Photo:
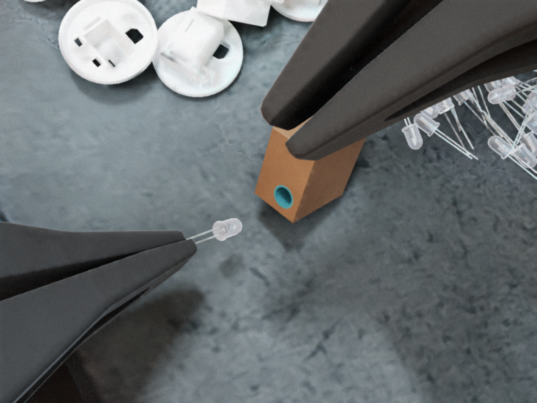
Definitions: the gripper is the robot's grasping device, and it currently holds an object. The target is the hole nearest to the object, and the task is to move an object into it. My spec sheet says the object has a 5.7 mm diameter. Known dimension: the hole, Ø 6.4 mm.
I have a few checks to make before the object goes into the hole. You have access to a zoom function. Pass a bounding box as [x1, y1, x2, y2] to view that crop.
[170, 150, 320, 300]
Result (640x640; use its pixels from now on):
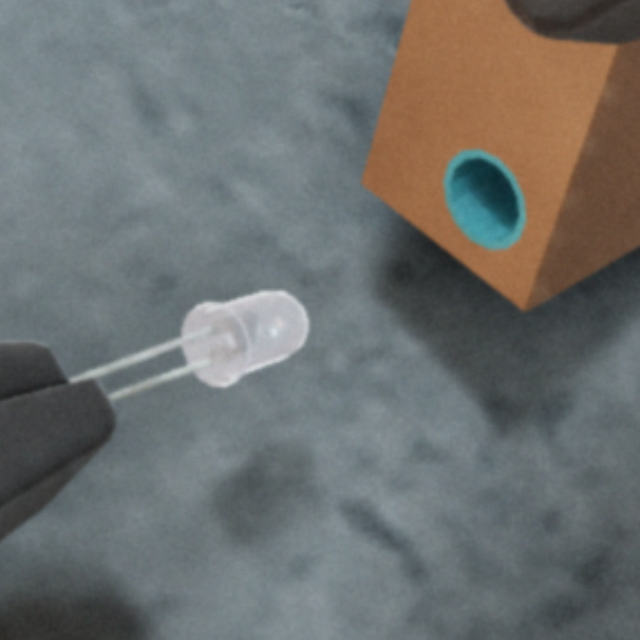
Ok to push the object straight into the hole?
No. Tilt the object's tail end 6.6° down in the image and 7.7° away from the camera, pivoting on its leading end. Shift the object 1 mm up in the image and 10 mm toward the camera. Then slide it straight in.
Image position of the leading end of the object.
(295, 317)
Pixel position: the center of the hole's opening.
(484, 199)
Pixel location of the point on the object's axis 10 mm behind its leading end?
(195, 351)
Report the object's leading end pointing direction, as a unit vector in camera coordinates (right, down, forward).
[0.63, -0.19, 0.76]
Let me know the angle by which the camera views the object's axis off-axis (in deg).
44.9
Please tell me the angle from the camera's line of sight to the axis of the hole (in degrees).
46.1
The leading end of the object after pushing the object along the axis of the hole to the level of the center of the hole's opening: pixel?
(412, 256)
